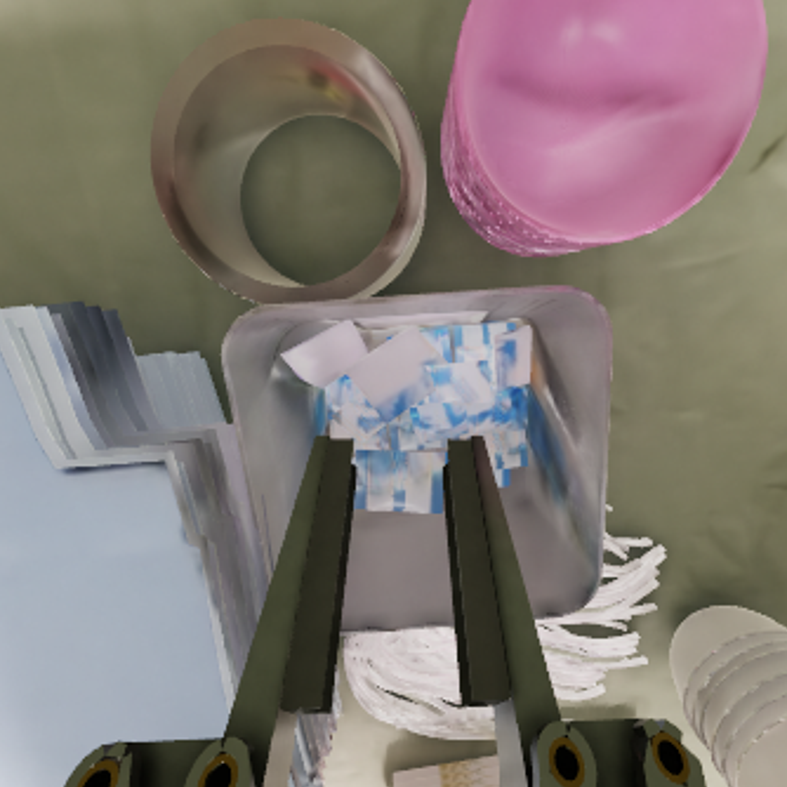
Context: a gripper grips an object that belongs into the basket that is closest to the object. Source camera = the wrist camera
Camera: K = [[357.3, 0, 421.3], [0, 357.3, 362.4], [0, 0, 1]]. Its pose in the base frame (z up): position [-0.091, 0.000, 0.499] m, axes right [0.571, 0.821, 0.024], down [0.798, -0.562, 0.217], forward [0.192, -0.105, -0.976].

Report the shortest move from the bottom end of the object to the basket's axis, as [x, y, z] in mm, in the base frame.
[8.3, 6.7, 0.0]
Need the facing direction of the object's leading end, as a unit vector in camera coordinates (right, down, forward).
[-0.01, -0.10, 1.00]
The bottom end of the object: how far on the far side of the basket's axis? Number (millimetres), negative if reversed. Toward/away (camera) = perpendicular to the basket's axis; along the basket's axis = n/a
-3.0
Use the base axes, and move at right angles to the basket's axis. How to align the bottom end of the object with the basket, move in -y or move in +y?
+y
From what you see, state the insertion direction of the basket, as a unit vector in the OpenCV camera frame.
[-0.02, -0.22, 0.98]
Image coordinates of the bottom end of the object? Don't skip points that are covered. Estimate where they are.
(399, 479)
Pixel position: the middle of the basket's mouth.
(428, 480)
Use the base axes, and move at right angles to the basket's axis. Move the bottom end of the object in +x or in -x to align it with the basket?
+x
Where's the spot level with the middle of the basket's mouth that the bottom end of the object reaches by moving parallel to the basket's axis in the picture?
(400, 473)
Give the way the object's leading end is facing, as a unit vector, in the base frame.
[0.11, -0.06, -0.99]
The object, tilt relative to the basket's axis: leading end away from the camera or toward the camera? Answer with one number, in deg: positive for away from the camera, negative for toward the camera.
+7
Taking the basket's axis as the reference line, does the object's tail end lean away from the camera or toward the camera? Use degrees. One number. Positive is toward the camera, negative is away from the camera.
+7
